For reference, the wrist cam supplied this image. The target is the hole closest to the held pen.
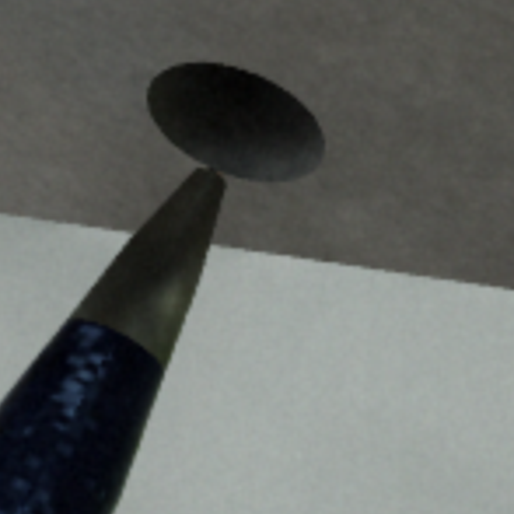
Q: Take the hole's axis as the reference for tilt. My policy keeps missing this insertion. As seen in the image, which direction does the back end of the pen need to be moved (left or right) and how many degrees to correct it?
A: Right, 4 degrees

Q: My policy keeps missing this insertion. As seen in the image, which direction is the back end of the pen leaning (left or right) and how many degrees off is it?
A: Left, 4 degrees

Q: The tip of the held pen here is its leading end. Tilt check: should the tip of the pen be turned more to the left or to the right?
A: left

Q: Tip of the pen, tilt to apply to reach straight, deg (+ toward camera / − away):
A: -7°

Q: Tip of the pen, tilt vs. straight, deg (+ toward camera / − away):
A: 7°

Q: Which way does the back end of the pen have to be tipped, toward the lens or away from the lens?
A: Toward the lens
